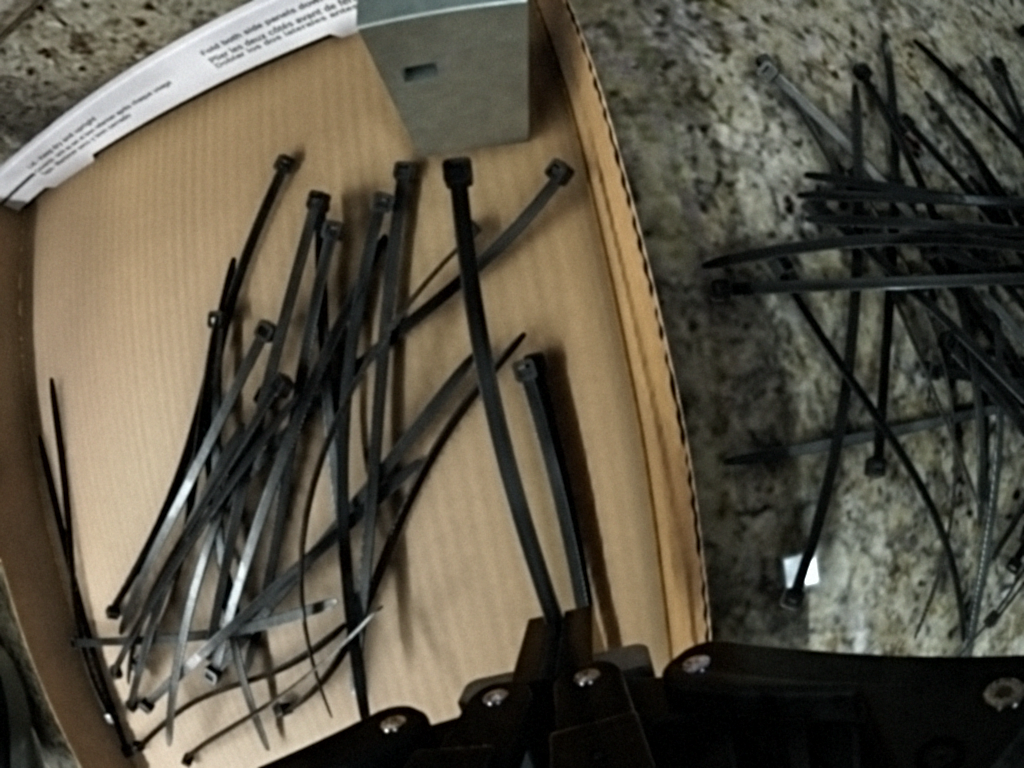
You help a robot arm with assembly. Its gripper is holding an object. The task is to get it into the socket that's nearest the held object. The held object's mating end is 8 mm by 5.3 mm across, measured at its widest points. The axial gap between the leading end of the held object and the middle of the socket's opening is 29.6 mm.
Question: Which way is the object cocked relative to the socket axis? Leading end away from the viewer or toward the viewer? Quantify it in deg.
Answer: Away, 2°
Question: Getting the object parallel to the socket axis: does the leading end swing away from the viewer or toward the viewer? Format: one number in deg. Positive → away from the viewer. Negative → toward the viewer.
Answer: -2
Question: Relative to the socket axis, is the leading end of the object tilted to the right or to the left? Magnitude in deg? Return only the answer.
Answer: Left, 8°
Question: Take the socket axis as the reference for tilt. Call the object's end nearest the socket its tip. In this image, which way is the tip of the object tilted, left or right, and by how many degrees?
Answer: Left, 8 degrees
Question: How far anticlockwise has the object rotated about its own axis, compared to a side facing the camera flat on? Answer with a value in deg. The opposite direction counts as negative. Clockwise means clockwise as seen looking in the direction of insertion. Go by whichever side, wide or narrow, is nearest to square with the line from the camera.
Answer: -1
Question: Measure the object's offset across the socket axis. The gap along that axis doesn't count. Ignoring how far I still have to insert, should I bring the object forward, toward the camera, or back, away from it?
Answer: I should bring it back.
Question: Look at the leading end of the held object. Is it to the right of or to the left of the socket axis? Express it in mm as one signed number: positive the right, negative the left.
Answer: 7.3
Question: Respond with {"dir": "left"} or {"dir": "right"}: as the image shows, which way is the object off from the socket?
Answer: {"dir": "right"}
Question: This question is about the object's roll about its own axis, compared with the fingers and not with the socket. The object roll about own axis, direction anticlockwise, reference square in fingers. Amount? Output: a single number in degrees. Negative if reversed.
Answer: -7
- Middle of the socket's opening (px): [419, 72]
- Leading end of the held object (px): [455, 159]
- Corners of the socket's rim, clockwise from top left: [399, 68], [435, 62], [439, 76], [404, 82]
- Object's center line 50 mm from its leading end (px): [506, 346]
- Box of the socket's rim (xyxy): [399, 62, 439, 82]
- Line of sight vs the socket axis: 54°
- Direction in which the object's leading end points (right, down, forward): [-0.26, -0.96, 0.03]
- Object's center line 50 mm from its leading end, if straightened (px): [476, 352]
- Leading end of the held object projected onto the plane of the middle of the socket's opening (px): [445, 67]
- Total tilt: 8°
